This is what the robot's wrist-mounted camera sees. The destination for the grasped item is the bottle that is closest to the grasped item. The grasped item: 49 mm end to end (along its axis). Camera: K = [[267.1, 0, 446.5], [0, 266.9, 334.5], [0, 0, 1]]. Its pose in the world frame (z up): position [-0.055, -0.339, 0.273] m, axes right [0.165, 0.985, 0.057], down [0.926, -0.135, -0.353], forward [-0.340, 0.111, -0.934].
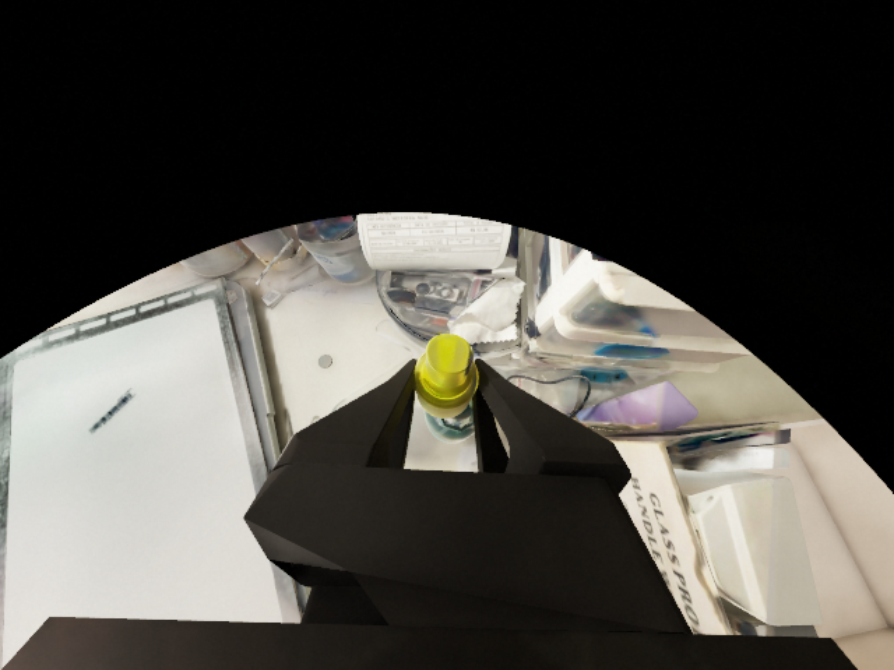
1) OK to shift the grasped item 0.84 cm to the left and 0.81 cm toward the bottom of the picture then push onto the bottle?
No. That move goes the wrong way. Tilt the grasped item's tail end 6 degrees toward the bottom of the picture, pivoting on its leading end. Shift the grasped item 0.84 cm to the right and 0.81 cm toward the bottom of the picture. Then push it straight on.
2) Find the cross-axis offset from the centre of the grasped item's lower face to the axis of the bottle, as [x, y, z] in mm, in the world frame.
[9.4, 6.9, 0.0]
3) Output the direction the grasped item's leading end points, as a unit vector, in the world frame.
[0.10, -0.01, -1.00]
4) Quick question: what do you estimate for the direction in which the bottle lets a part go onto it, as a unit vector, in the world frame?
[0.00, 0.00, -1.00]
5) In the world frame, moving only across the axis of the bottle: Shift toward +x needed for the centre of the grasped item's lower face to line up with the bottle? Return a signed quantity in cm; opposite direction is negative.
0.94
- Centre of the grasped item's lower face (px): (443, 389)
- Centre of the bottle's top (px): (458, 407)
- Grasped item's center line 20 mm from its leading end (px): (445, 377)
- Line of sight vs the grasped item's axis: 15 degrees
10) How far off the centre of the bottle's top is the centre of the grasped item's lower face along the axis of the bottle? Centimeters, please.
Can't tell exactly when looking along the axis: probably 0.70 to 2.30 cm. A look from the side would help.
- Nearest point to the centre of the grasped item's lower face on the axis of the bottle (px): (460, 406)
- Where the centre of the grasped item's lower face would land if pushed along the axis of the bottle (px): (443, 392)
